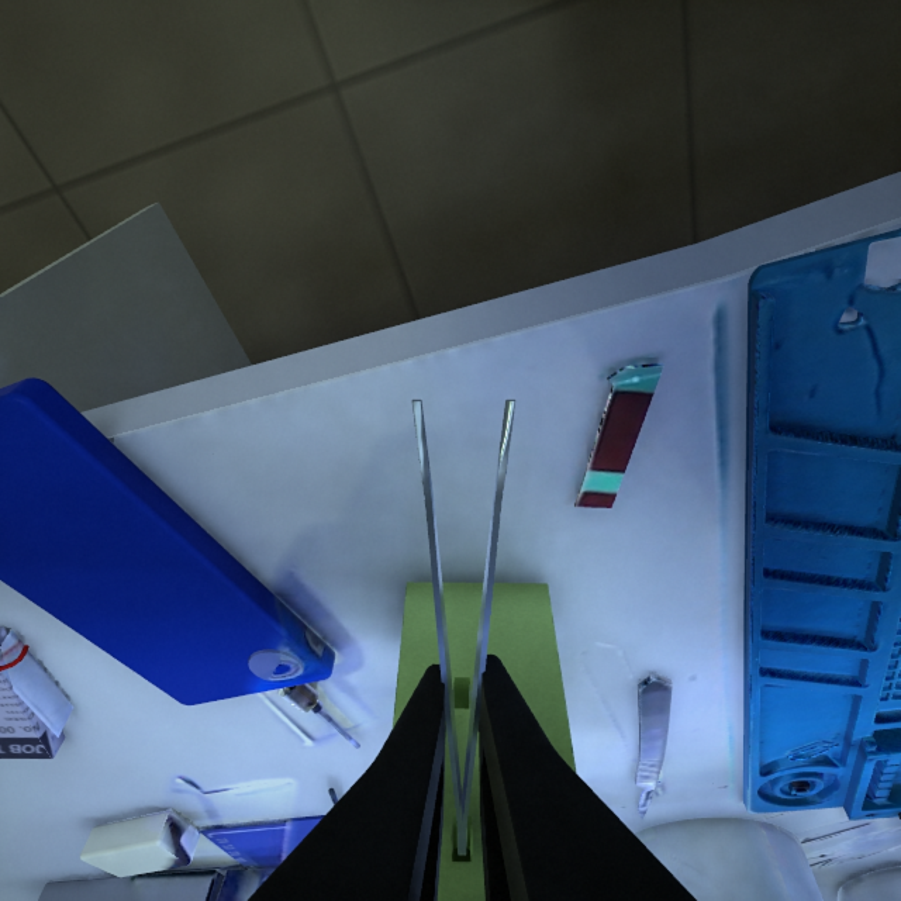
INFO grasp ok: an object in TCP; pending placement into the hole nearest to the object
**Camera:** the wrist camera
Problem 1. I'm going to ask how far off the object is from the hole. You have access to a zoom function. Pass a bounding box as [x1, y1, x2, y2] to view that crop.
[380, 751, 530, 901]
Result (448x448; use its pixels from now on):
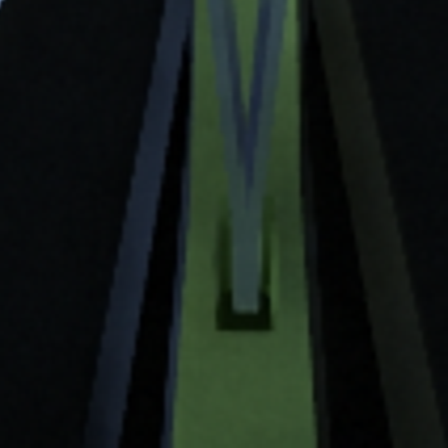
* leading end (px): (245, 279)
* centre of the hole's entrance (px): (246, 261)
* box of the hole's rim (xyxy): [212, 194, 280, 332]
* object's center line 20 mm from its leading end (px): (245, 152)
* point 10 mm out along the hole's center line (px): (247, 212)
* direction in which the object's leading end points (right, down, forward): [0.01, 0.84, 0.54]

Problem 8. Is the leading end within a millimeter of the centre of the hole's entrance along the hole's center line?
yes
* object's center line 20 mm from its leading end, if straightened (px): (248, 177)
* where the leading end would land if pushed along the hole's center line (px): (245, 283)

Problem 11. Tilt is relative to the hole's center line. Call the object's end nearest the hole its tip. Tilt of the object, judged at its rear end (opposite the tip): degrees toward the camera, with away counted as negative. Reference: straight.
-5°

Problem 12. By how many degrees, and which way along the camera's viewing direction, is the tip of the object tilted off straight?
5° toward the camera

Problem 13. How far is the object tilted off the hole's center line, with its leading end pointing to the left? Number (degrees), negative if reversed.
-1

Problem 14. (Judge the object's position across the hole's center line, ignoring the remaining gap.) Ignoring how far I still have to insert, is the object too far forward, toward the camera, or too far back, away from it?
It's too far forward.

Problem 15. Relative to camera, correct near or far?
Far
